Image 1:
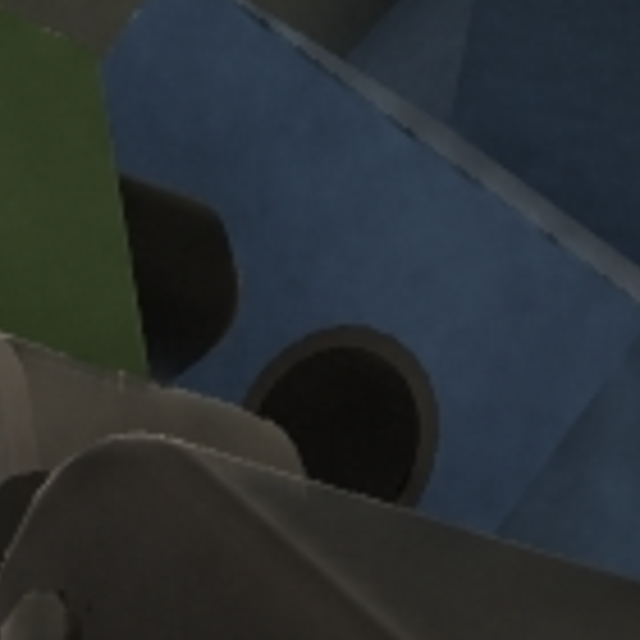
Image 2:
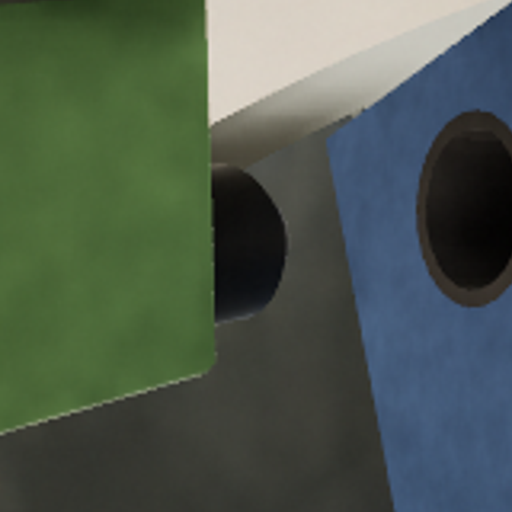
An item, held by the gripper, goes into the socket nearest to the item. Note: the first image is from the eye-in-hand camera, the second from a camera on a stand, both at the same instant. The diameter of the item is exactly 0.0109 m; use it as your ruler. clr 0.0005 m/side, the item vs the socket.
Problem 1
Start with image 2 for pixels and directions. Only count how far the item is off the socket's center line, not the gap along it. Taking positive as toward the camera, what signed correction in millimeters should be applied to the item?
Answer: +3.4 mm
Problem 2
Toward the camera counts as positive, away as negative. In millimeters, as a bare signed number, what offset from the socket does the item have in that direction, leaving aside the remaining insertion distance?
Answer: -3.4
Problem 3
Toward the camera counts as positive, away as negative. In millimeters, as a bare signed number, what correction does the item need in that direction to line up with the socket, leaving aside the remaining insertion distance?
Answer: 3.4
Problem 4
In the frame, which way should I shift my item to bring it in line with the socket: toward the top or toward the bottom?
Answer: top
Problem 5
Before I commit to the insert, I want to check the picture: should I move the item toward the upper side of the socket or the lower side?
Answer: Move it toward the upper side in the picture.
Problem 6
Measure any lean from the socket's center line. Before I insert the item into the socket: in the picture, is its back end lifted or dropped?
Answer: Dropped
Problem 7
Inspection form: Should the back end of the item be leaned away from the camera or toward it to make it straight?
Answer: The back end should be leaned 14° away from the camera.
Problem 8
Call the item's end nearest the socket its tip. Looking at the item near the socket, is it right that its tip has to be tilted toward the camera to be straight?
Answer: Yes
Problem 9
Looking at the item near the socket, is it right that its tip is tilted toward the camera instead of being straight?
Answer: No
